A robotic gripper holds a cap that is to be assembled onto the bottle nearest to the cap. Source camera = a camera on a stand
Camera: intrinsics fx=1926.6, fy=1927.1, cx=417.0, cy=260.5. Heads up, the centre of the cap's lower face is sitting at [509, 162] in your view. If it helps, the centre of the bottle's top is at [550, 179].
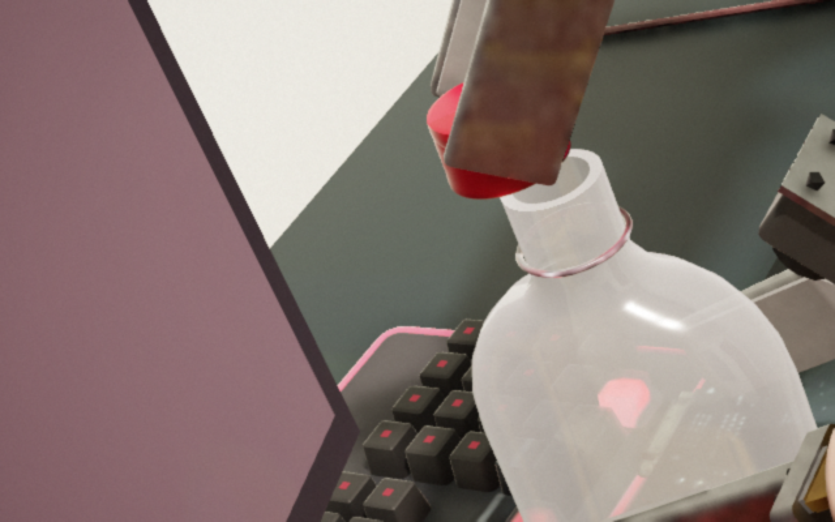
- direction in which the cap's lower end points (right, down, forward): [0.34, 0.81, 0.48]
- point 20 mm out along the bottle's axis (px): [523, 107]
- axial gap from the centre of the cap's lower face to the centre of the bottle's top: 2.2 mm
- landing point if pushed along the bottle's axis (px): [512, 170]
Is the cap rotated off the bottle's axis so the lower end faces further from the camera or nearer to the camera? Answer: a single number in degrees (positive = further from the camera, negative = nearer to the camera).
-1
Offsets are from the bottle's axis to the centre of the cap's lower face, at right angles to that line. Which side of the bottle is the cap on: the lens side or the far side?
the far side
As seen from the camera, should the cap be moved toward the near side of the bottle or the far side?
near
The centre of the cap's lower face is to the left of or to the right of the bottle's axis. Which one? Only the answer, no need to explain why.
left
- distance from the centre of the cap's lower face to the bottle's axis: 13.4 mm
